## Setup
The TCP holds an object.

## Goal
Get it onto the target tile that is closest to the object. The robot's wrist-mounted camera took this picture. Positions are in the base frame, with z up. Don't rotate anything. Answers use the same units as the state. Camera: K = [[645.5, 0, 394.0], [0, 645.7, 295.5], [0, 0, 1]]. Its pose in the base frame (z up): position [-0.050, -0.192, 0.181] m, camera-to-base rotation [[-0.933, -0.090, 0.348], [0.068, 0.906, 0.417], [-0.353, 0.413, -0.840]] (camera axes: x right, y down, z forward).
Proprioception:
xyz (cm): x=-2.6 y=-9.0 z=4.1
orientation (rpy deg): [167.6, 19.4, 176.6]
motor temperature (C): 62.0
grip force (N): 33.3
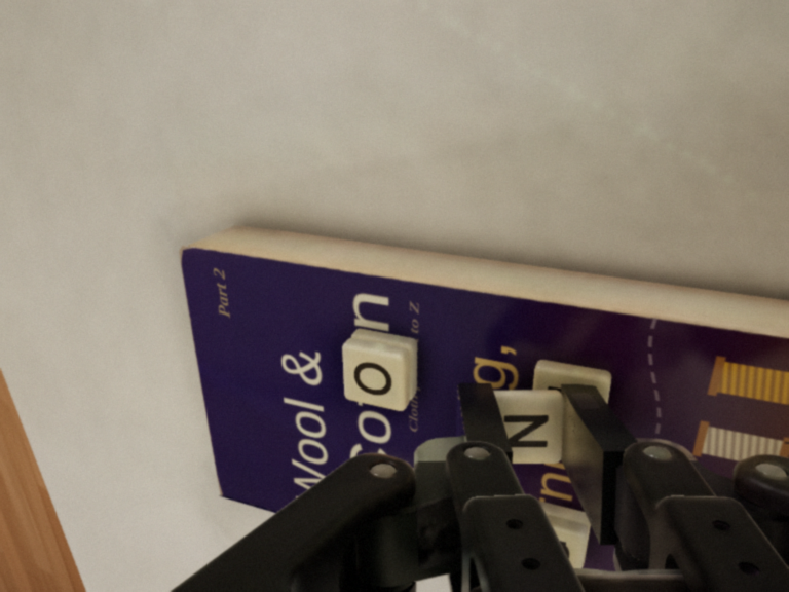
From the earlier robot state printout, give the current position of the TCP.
x=-2.6 y=-9.0 z=4.1
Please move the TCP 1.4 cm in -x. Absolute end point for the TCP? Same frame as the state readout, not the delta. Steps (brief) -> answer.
Now at x=-2.6 y=-9.0 z=4.1
Move by x=-1.4 y=0.0 z=0.0
x: -2.6 - 1.4 = -4.0
y: -9.0 + 0.0 = -9.0
z: 4.1 + 0.0 = 4.1
Answer: x=-4.0 y=-9.0 z=4.1
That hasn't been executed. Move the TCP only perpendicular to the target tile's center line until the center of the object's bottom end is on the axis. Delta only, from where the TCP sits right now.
x=-1.1 y=-0.4 z=0.0
